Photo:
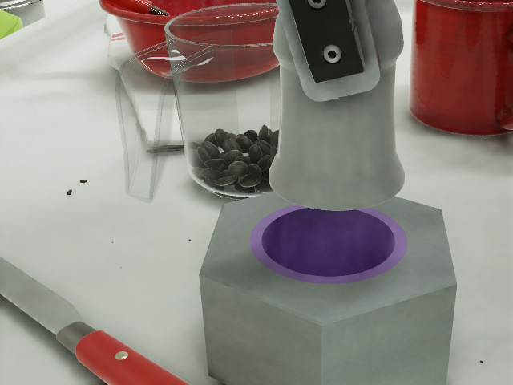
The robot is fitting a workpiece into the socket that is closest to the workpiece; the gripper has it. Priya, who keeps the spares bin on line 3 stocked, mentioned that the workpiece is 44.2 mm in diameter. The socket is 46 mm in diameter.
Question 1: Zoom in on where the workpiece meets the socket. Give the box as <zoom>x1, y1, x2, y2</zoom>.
<zoom>200, 60, 460, 320</zoom>
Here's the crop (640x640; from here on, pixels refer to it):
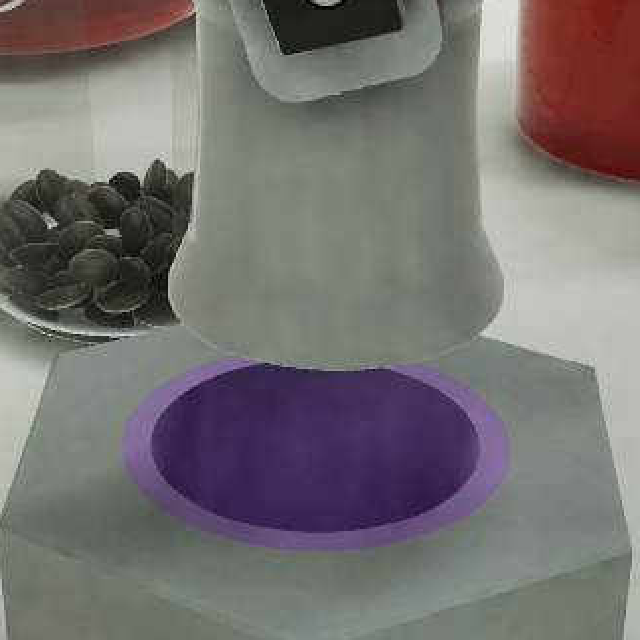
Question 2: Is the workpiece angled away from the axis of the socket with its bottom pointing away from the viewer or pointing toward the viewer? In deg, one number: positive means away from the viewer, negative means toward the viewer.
0
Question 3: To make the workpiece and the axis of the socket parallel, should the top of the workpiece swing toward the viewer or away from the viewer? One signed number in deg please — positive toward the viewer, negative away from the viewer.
0
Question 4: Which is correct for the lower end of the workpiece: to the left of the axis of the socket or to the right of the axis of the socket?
right
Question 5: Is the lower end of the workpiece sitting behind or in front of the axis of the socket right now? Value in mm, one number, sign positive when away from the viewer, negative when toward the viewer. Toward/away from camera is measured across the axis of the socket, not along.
-1.8
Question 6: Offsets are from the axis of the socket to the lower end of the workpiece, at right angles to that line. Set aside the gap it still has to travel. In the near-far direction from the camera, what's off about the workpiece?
It's too near the camera.
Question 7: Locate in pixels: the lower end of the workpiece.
(334, 293)
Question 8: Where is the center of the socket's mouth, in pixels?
(314, 439)
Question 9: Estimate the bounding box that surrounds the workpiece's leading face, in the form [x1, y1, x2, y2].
[168, 225, 502, 374]
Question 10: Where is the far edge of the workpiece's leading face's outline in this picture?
(334, 225)
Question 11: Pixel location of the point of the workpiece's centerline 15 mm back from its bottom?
(335, 189)
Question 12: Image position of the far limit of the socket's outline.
(315, 359)
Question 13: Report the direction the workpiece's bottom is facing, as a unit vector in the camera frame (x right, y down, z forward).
[0.04, 0.89, 0.46]
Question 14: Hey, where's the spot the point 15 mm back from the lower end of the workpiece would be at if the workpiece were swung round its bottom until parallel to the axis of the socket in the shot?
(335, 190)
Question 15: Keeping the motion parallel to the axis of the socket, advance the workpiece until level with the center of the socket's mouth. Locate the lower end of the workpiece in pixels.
(332, 446)
